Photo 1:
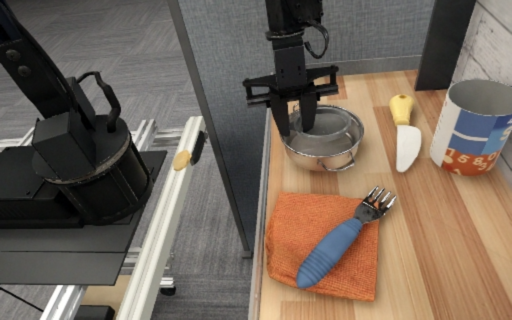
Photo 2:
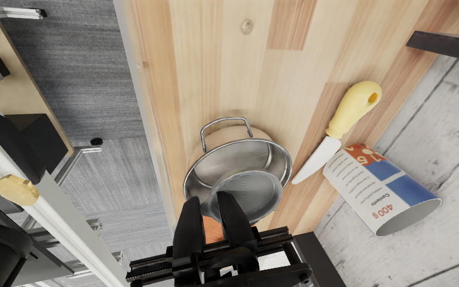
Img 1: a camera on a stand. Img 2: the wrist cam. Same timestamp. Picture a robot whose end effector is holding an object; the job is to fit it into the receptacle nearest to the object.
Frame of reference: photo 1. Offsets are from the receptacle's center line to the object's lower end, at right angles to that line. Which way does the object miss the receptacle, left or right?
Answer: right
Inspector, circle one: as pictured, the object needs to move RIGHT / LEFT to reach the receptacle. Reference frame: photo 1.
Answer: Left
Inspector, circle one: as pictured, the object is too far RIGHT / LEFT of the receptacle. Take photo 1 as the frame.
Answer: Right
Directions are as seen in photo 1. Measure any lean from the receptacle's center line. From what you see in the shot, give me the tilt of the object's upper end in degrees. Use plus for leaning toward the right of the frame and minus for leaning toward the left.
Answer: -3°
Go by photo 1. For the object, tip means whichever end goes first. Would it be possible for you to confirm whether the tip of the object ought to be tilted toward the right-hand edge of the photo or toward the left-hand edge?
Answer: It ought to be tilted toward the left-hand edge.
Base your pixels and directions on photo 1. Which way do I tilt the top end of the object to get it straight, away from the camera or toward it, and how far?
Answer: Toward the camera, 6 degrees
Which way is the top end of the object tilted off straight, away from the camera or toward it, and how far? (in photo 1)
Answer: Away from the camera, 6 degrees
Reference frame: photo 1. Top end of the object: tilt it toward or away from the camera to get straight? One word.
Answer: toward
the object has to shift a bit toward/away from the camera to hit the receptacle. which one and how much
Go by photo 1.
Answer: away, 5.2 mm
